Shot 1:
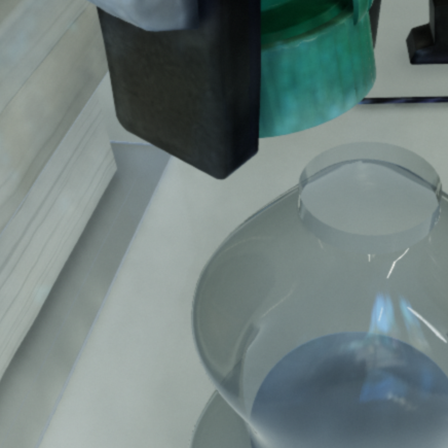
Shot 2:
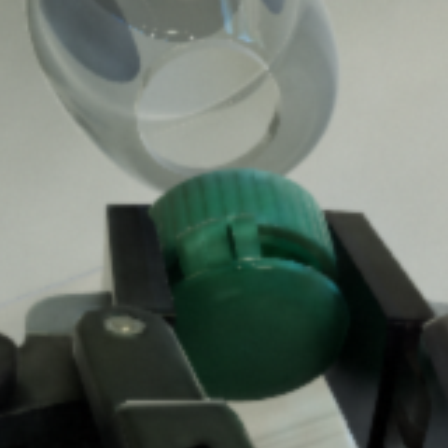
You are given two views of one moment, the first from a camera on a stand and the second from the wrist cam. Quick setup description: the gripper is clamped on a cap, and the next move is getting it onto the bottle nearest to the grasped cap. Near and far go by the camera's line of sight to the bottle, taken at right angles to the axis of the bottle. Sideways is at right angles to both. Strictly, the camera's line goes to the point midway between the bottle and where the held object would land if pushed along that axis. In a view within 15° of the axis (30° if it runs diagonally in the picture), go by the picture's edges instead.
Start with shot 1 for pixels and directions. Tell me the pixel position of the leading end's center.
[280, 88]
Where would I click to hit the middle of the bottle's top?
[368, 204]
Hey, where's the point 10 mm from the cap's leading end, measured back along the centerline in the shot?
[267, 27]
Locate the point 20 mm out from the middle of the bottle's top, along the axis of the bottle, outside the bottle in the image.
[375, 103]
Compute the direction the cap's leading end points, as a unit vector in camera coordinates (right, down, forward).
[0.21, 0.77, 0.61]
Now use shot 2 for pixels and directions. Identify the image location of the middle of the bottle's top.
[205, 104]
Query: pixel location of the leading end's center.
[229, 242]
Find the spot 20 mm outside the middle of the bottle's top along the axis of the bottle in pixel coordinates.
[224, 157]
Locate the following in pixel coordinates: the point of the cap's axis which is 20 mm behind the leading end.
[248, 335]
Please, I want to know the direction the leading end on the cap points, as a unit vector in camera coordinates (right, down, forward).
[0.03, -0.63, 0.77]
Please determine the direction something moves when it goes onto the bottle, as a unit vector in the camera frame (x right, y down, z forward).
[0.02, -0.48, 0.88]
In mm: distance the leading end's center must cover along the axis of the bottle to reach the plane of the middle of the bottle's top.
18.9 mm
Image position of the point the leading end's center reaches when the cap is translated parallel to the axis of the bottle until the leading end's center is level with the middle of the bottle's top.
[211, 186]
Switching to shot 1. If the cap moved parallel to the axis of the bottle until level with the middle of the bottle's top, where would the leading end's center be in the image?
[285, 181]
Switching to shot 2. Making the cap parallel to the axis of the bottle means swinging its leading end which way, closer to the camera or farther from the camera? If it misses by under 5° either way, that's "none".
farther
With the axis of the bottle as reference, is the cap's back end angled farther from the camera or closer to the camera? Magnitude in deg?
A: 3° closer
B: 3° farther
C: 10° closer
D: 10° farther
D
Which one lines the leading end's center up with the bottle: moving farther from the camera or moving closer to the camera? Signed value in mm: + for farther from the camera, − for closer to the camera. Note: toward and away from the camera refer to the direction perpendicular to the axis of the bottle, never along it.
-15.1
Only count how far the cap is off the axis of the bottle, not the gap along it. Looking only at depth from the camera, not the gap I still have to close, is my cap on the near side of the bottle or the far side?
It's on the far side.
